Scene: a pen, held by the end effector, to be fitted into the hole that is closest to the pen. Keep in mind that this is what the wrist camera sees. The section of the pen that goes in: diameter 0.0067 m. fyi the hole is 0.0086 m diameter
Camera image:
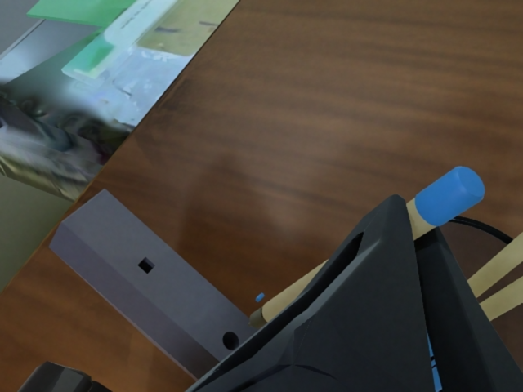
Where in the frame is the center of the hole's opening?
(230, 340)
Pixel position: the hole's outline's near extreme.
(224, 345)
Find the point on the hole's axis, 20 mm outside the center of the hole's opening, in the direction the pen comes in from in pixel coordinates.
(252, 326)
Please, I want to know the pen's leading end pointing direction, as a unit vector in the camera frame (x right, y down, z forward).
[-0.45, 0.49, 0.75]
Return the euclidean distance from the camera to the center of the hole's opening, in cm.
23.5 cm
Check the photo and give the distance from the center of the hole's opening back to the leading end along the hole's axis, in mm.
30.4 mm
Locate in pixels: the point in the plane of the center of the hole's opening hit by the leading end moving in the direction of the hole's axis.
(215, 347)
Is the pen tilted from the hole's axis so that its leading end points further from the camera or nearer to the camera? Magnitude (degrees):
further, 5.5°
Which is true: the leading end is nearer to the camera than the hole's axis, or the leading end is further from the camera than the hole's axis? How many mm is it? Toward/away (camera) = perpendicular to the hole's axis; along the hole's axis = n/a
nearer, 9.0 mm
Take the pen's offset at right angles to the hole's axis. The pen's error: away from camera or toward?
Toward the camera.
